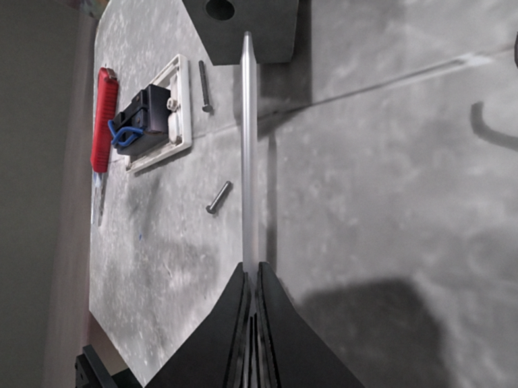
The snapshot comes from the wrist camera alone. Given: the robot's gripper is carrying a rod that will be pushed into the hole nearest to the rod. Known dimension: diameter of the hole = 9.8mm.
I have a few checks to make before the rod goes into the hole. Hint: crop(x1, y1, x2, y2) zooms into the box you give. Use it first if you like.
crop(180, 0, 310, 130)
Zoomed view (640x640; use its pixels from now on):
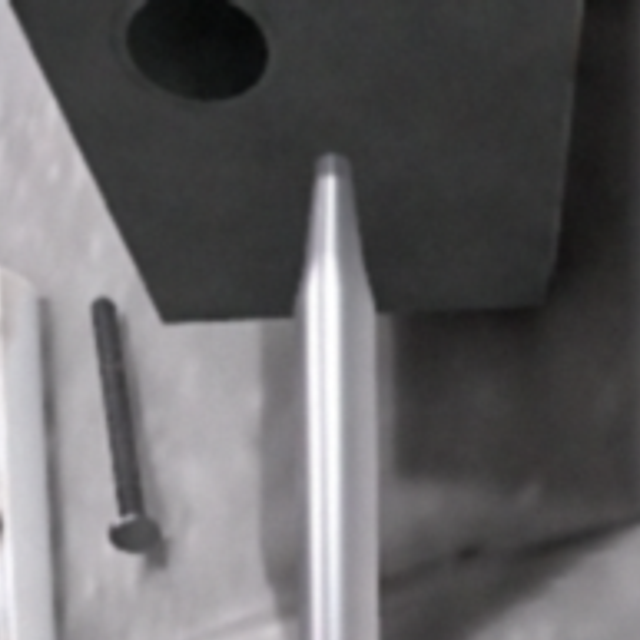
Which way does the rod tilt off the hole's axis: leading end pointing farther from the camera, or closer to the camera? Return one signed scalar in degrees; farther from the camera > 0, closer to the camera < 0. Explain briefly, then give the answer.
If it were straight, the rod would be seen about 55° from end-on
It's seen about 59° from end-on
Its rear end leans 59 - 55 = 4° farther from the camera, so its leading end points closer to the camera
Answer: -4
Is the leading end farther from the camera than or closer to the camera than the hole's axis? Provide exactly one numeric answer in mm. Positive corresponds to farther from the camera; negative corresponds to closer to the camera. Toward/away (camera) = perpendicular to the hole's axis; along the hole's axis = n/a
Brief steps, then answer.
Leading end at (332, 164), hole at (198, 49)
Gap along the axis ≈ 7.5 mm
Pushed straight in, it lands at (332, 60)
Its miss has a component of 1.2 px farther from the camera
Scale that way ≈ 11.01 px/mm
Offset = 1.2 / 11.01 = 0.1 mm
Answer: 0.1
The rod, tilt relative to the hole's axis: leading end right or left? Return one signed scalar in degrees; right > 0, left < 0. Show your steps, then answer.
Leading end at (332, 164)
20 mm back along its center line: (336, 453)
If it were straight, that would be at (334, 444)
The difference has a component of 3.1 px right
At about 14.08 px/mm, that's 3.1 / 14.08 = 0.2 mm
Its rear end leans asin(0.2 / 20) = 1° that way, so its leading end points left
Answer: -1
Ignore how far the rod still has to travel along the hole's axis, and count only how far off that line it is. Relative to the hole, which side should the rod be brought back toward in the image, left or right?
Left
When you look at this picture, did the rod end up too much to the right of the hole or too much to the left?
right
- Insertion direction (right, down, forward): [-0.01, -1.00, 0.02]
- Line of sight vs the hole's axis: 52°
